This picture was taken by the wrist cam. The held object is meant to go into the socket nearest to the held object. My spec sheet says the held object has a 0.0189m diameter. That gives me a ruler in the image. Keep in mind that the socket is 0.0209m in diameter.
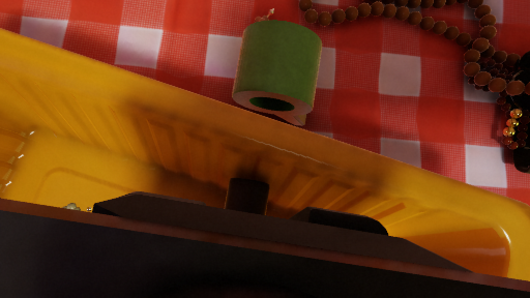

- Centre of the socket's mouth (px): [271, 104]
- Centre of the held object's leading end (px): [250, 180]
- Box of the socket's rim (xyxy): [249, 97, 294, 111]
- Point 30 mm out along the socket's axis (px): [260, 169]
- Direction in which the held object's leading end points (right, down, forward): [0.16, -0.97, 0.17]
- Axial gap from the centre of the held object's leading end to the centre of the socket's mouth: 35.5 mm
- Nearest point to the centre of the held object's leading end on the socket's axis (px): [258, 181]
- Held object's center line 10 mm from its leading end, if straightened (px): [246, 202]
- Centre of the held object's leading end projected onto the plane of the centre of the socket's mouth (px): [262, 106]

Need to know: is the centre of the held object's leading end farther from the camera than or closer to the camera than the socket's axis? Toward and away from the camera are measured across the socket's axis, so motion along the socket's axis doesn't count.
Farther

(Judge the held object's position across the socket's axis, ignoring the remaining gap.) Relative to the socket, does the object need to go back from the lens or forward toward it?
Forward toward the lens, 5.8 mm.

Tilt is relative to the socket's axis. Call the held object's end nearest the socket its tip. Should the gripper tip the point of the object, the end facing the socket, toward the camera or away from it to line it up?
Toward the camera
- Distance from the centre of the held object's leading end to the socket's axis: 7.0 mm
